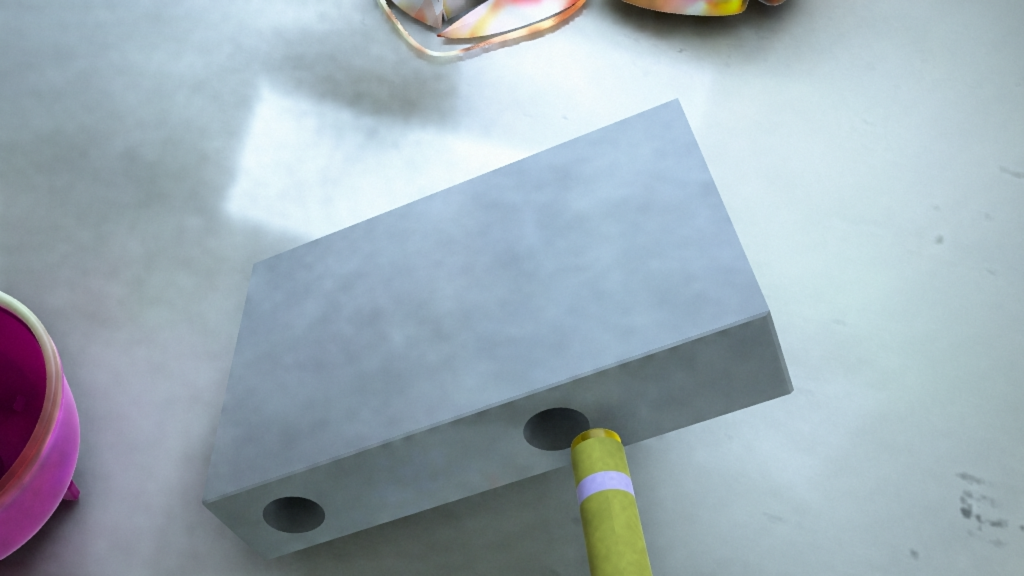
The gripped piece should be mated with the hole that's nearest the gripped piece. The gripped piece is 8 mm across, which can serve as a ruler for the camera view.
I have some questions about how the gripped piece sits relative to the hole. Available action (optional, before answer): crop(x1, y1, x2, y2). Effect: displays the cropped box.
crop(480, 320, 730, 570)
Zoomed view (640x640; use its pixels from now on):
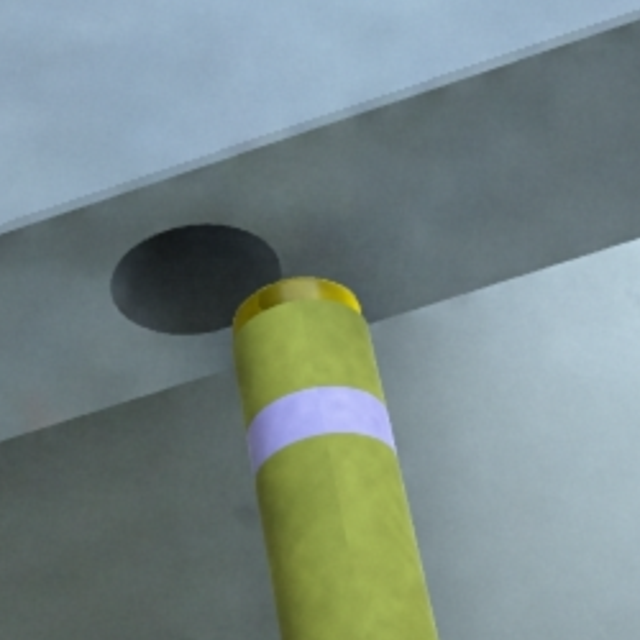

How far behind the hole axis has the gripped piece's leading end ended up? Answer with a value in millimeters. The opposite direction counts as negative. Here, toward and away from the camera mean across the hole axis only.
-2

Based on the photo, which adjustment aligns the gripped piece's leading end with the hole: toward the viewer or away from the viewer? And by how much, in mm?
2 mm away

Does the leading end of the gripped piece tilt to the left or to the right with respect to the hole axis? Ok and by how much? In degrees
1 deg left

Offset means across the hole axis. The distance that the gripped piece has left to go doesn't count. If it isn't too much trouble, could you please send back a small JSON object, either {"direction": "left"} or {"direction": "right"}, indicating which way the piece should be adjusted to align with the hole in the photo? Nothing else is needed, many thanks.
{"direction": "left"}

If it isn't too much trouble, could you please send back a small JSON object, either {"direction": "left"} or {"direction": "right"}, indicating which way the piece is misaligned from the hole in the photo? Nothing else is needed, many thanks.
{"direction": "right"}

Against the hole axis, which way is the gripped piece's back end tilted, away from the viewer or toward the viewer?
Away

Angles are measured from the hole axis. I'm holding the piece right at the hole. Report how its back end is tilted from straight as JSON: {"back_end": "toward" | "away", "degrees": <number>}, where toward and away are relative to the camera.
{"back_end": "away", "degrees": 2}
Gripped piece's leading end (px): (294, 312)
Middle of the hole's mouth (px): (195, 280)
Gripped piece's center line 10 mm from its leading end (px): (323, 456)
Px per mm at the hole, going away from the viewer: 10.7
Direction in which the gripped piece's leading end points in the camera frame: [-0.09, -0.67, 0.73]
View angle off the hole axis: 50 deg
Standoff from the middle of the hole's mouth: 5 mm
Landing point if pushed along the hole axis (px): (282, 246)
